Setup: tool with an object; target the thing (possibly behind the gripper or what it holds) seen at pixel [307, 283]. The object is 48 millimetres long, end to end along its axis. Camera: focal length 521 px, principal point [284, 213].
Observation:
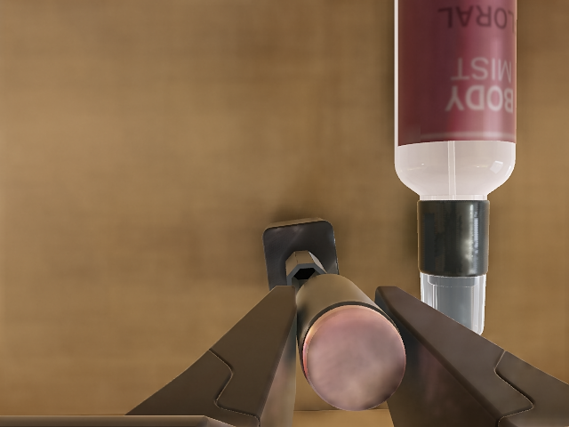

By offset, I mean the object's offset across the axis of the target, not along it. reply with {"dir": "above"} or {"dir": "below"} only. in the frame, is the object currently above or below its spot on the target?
{"dir": "below"}
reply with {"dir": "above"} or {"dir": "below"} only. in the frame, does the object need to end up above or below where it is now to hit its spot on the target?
{"dir": "above"}
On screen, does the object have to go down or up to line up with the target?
Up
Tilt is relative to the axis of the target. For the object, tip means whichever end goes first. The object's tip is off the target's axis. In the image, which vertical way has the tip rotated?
Down
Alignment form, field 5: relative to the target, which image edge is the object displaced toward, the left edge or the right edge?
Right edge
